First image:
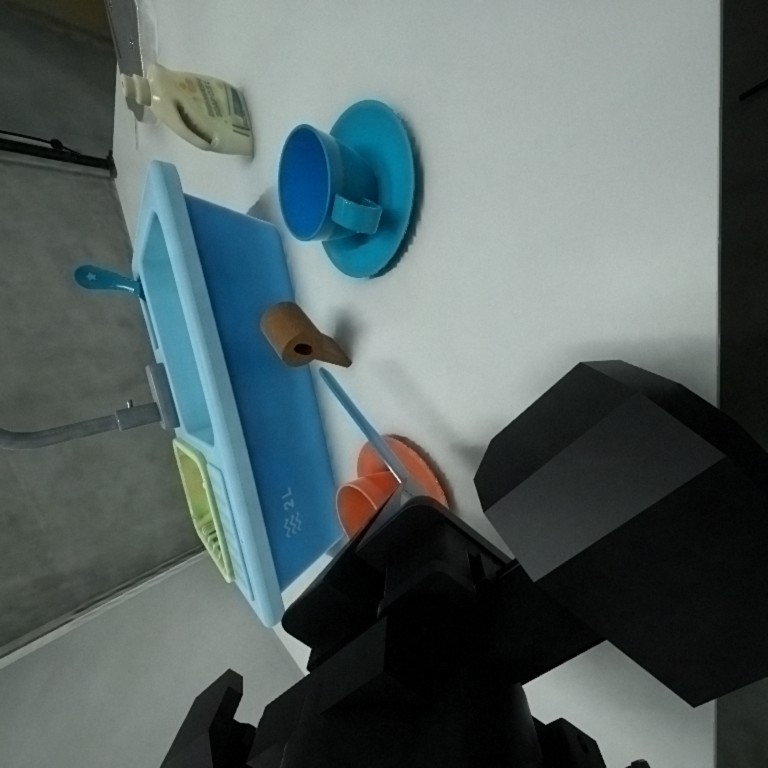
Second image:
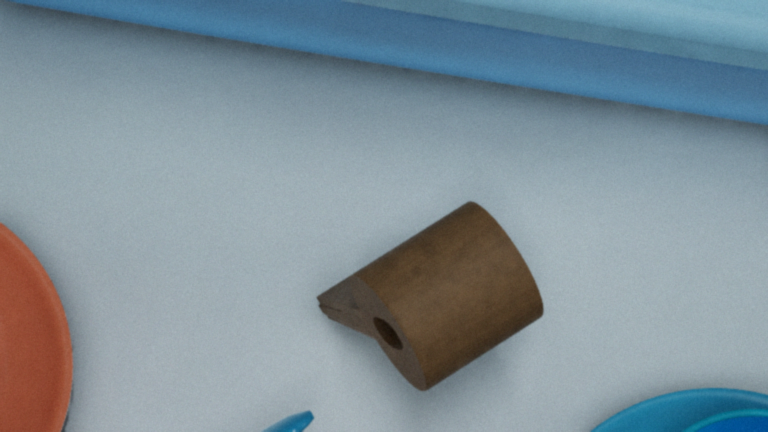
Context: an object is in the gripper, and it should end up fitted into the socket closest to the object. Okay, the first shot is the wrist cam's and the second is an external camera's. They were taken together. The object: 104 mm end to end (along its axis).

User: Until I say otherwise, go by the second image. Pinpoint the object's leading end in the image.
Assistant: (311, 414)

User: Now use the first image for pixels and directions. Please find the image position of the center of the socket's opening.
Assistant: (304, 349)

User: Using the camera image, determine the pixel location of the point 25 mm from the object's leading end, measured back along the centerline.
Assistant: (343, 397)

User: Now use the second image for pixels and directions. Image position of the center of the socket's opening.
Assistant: (387, 333)

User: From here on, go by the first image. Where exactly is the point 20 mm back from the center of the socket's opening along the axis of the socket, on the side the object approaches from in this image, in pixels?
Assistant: (318, 368)

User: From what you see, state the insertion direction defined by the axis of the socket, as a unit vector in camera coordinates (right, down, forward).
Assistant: [-0.59, -0.69, 0.42]

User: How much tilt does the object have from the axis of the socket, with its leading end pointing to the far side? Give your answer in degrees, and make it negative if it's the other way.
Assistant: -5

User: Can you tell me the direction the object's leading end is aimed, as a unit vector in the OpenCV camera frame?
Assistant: [-0.60, -0.72, 0.35]

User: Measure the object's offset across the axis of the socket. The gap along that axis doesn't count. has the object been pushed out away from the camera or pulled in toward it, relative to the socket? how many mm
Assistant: pulled in toward the camera, 8.2 mm

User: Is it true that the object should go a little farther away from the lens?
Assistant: Yes

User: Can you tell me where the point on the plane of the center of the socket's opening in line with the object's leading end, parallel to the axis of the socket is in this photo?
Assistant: (301, 341)

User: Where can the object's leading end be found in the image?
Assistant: (321, 368)

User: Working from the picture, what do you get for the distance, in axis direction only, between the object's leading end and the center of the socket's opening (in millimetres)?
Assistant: 26.4

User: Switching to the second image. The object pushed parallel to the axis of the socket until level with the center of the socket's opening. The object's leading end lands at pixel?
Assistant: (406, 354)

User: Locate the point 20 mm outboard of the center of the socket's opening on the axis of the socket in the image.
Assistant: (316, 378)

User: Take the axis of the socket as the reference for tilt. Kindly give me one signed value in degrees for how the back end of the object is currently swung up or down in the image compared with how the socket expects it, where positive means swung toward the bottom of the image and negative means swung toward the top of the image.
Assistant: -3°

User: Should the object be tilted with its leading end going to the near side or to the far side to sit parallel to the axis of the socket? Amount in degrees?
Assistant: 4 degrees to the far side

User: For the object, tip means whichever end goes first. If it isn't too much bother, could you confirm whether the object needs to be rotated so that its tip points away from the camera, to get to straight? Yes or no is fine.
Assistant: Yes
